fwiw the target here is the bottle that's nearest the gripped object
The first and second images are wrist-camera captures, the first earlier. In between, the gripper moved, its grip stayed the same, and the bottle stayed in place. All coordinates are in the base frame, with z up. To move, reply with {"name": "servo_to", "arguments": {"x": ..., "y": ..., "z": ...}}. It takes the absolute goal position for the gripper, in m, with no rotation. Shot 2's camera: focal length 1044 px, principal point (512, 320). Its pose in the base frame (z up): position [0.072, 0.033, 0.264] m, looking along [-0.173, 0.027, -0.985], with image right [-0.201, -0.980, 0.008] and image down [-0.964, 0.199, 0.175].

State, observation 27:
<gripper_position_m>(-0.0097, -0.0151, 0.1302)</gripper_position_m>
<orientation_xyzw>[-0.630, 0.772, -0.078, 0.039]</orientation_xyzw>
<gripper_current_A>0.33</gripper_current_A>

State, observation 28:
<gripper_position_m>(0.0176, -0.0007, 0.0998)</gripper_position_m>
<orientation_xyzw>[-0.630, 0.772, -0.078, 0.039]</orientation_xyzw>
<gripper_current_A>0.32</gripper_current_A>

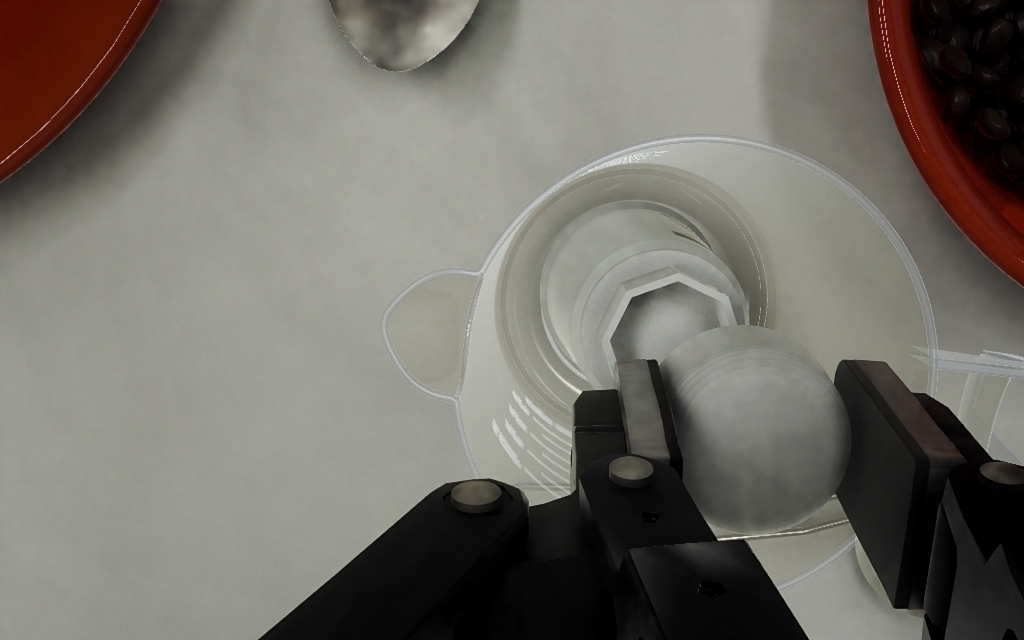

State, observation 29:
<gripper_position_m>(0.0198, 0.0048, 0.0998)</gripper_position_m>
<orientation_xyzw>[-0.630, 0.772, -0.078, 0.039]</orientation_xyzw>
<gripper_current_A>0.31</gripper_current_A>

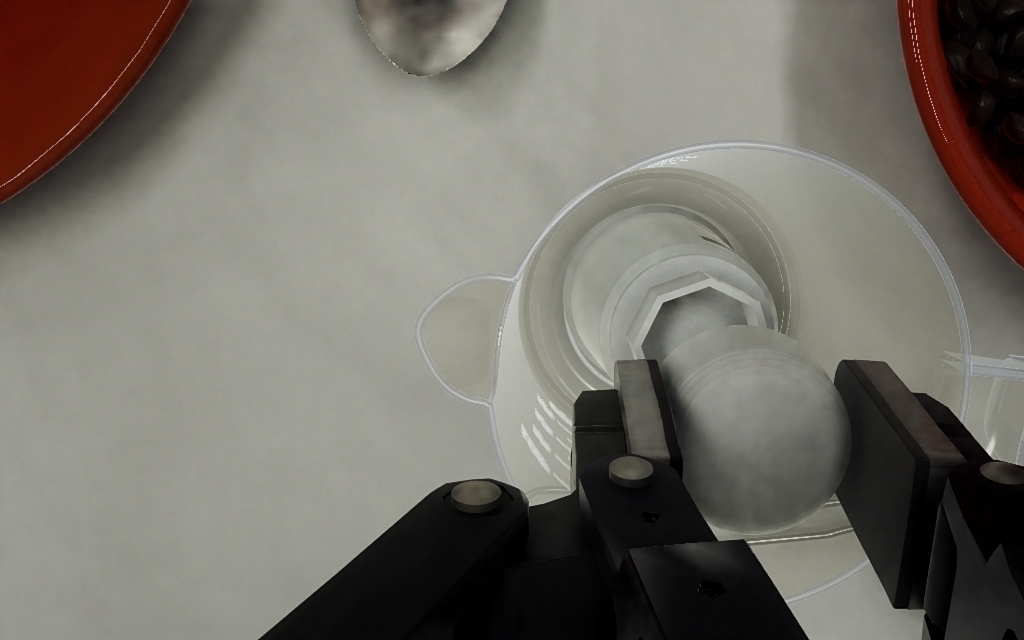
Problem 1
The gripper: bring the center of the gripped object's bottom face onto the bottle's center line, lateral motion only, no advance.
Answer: {"name": "servo_to", "arguments": {"x": 0.0269, "y": 0.0045, "z": 0.0998}}
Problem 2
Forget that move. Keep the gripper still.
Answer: {"name": "servo_to", "arguments": {"x": 0.0198, "y": 0.0048, "z": 0.0998}}
